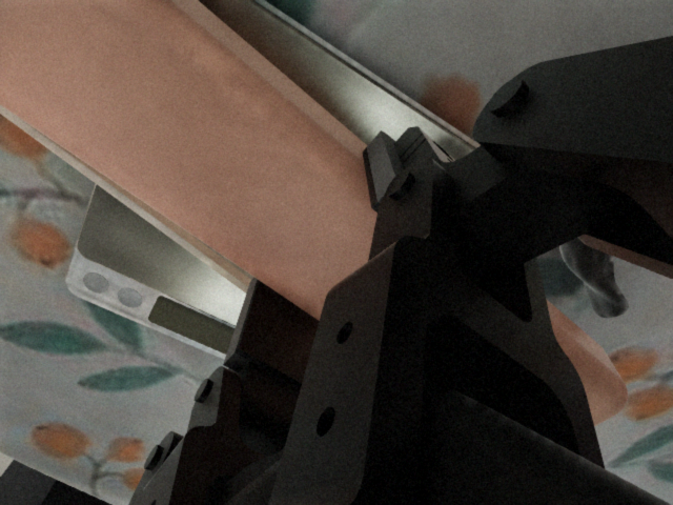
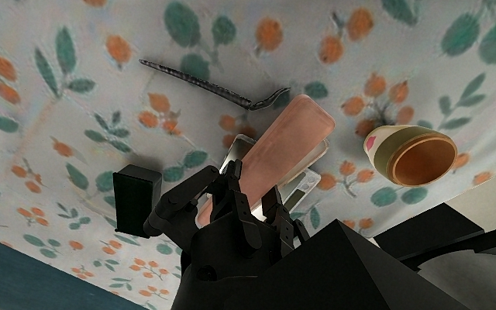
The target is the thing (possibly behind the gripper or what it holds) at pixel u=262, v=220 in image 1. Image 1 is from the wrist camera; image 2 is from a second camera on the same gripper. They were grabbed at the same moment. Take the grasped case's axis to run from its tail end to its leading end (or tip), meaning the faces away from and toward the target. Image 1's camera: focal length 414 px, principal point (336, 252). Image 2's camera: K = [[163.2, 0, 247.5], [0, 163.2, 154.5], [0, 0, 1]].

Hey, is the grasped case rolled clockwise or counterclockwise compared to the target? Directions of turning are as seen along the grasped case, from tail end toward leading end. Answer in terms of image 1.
counterclockwise
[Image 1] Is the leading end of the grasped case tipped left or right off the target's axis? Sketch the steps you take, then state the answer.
Leading end at (347, 229)
20 mm back along its center line: (344, 264)
If it were straight, that would be at (347, 265)
The difference has a component of 2.5 px left
At about 3.96 px/mm, that's 2.5 / 3.96 = 0.6 mm
Its tail end leans asin(0.6 / 20) = 2° that way, so its leading end points right
Final answer: right
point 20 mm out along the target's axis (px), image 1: (248, 253)
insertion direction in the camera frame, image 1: [0.03, -0.50, 0.87]
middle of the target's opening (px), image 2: (253, 189)
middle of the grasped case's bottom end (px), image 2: (253, 174)
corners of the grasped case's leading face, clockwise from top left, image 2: (301, 89), (334, 119), (224, 226), (197, 212)
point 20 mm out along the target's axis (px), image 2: (253, 199)
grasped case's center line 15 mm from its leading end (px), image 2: (253, 181)
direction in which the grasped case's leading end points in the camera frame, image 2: [0.06, -0.47, 0.88]
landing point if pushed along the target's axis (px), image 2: (253, 172)
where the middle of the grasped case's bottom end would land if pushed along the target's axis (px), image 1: (347, 222)
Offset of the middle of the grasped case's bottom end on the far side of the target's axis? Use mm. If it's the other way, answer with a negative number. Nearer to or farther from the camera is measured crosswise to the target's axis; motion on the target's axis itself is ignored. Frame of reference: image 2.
-25.8
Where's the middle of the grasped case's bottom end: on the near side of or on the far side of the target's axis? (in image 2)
near side
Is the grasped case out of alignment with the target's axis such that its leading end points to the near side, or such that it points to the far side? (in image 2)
near side
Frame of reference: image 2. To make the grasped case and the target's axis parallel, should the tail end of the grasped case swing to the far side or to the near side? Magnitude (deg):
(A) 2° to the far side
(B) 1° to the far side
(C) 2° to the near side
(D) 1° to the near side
C
